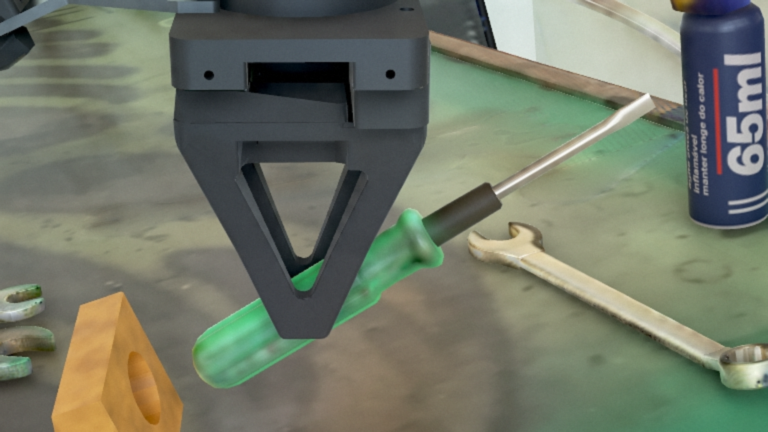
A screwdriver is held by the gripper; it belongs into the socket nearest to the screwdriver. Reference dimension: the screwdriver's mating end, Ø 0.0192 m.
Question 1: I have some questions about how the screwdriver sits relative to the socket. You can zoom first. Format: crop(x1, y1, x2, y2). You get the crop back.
crop(100, 212, 320, 432)
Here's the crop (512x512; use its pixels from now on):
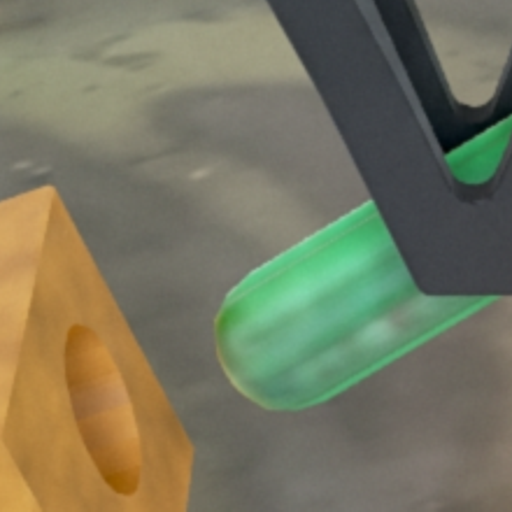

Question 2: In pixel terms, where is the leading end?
(231, 370)

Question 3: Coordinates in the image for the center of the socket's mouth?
(103, 409)

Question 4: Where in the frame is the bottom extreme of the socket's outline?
(130, 496)

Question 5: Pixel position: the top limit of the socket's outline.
(76, 323)

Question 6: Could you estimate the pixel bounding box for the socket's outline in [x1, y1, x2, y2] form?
[64, 325, 140, 495]

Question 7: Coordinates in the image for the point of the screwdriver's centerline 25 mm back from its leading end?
(390, 275)

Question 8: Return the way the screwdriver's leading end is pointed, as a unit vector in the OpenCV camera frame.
[-0.85, 0.51, 0.14]

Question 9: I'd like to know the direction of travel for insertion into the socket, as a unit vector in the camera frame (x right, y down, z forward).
[-0.94, 0.31, 0.13]

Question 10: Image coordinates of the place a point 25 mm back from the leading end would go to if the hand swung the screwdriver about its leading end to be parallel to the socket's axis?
(408, 313)

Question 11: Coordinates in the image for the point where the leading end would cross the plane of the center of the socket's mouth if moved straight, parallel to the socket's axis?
(103, 412)

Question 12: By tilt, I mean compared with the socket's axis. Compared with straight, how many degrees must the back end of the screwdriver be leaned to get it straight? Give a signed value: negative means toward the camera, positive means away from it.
+2°

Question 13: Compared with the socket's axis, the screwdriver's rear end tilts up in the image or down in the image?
up
